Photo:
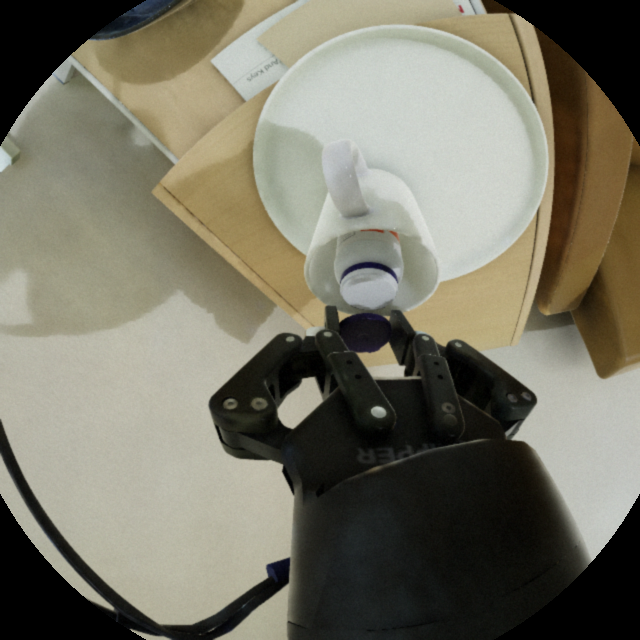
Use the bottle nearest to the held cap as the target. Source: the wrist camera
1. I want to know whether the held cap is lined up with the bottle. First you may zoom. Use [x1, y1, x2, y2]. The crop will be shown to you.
[290, 260, 420, 390]
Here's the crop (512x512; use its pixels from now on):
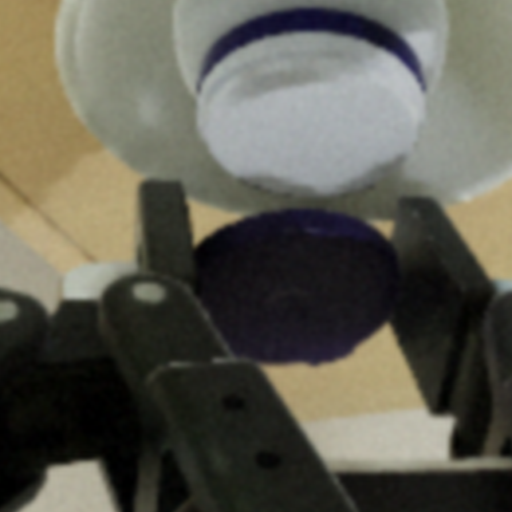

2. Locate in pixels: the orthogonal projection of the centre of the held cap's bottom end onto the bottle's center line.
(311, 230)

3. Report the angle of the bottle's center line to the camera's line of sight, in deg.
53°

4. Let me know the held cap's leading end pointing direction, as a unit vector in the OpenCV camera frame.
[0.02, -0.76, 0.65]

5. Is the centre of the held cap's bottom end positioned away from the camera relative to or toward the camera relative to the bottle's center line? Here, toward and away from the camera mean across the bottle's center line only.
Away

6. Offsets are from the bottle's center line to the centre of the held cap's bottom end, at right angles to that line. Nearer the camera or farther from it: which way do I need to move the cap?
Nearer the camera.

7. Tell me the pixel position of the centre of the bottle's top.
(311, 138)

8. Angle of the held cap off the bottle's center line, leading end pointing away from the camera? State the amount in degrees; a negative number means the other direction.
9

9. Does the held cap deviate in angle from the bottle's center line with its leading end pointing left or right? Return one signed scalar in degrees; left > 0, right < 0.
7

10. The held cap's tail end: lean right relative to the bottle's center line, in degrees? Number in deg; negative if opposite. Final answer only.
7

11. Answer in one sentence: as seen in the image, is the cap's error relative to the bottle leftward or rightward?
Its error is leftward.

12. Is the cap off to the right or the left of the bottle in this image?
The left

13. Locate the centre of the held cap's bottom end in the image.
(289, 285)

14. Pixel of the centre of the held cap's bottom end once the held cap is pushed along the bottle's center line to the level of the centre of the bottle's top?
(291, 198)
